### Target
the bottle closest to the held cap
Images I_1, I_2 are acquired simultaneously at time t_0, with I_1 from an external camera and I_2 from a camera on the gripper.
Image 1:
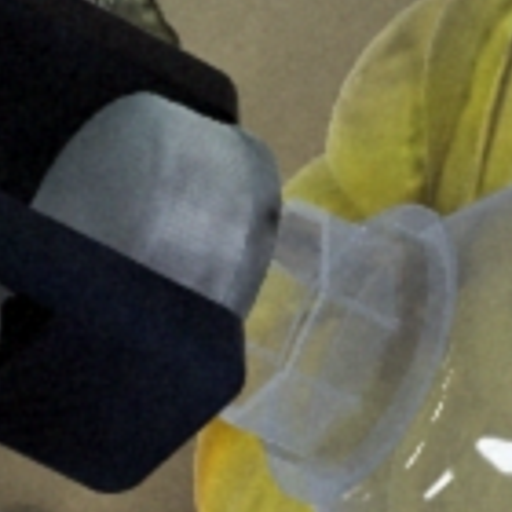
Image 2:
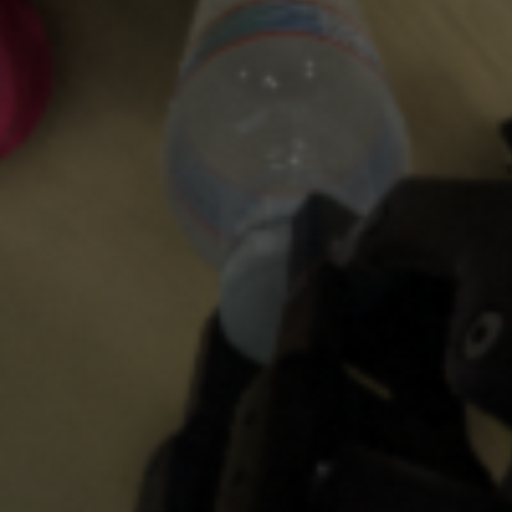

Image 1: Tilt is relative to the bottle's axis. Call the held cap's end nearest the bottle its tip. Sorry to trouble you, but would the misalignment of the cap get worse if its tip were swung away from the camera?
Yes

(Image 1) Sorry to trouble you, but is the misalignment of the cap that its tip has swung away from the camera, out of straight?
Yes
